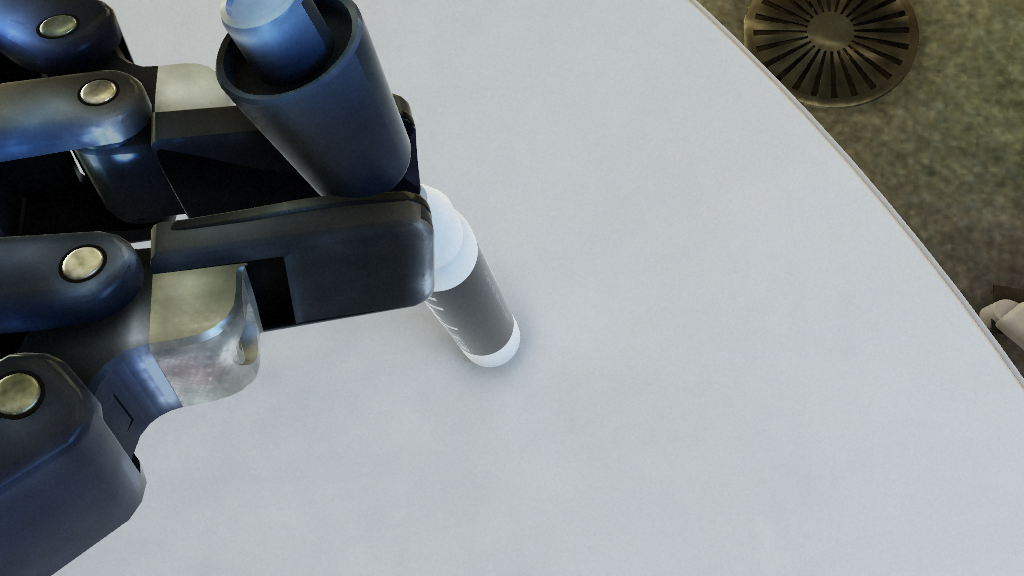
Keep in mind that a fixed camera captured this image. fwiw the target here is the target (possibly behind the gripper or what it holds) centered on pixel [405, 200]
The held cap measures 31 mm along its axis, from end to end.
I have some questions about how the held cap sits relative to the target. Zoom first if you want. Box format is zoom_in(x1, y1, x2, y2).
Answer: zoom_in(180, 0, 560, 380)
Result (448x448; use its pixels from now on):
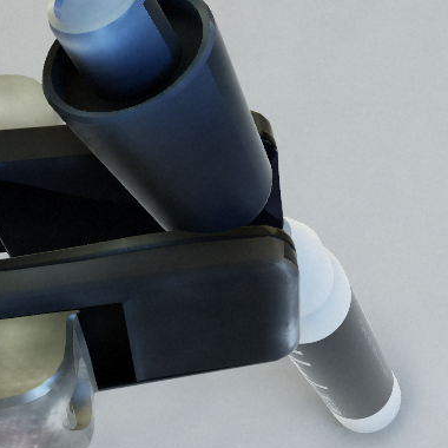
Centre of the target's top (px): (265, 236)
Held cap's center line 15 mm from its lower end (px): (162, 108)
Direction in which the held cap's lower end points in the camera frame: [0.22, 0.48, 0.85]
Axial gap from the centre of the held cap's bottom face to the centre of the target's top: 26.4 mm
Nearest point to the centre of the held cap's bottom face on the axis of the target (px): (214, 154)
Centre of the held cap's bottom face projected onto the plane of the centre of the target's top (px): (266, 268)

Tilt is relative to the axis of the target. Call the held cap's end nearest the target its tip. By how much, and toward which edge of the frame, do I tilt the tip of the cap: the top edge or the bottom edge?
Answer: 12.6° toward the top edge

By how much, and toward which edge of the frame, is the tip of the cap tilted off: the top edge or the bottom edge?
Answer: 12.6° toward the bottom edge

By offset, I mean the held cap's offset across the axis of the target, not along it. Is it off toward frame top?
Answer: No

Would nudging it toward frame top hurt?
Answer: No

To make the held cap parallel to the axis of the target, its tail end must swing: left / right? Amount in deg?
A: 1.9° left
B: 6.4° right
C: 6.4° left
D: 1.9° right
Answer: B
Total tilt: 14.2°
